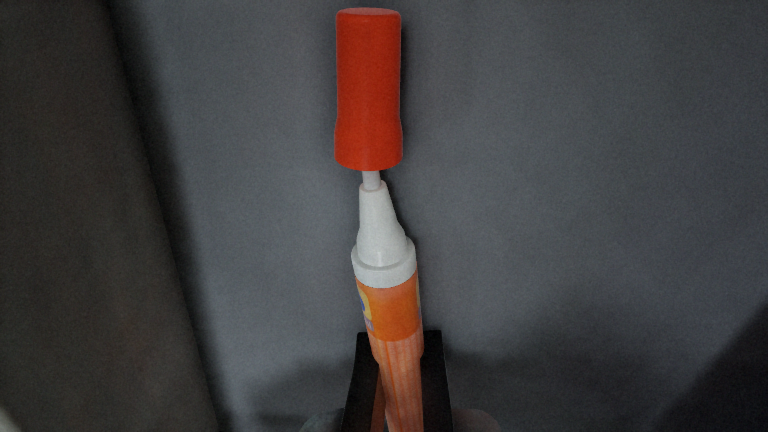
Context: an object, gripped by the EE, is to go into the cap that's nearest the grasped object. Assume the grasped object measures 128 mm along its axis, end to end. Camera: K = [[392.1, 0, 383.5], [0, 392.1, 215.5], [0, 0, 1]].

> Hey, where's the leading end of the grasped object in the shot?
(369, 165)

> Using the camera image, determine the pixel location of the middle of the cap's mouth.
(368, 155)

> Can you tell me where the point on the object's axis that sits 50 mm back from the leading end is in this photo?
(393, 322)

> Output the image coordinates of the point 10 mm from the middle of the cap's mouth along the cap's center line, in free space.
(368, 195)

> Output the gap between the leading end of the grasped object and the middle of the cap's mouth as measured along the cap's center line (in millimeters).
2.2 mm

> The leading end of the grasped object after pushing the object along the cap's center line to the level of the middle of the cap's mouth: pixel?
(369, 155)

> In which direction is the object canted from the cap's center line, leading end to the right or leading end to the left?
left

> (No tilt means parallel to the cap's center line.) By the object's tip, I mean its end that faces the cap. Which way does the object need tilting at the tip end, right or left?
Right

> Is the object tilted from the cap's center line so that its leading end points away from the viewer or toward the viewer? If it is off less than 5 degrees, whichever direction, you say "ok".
ok
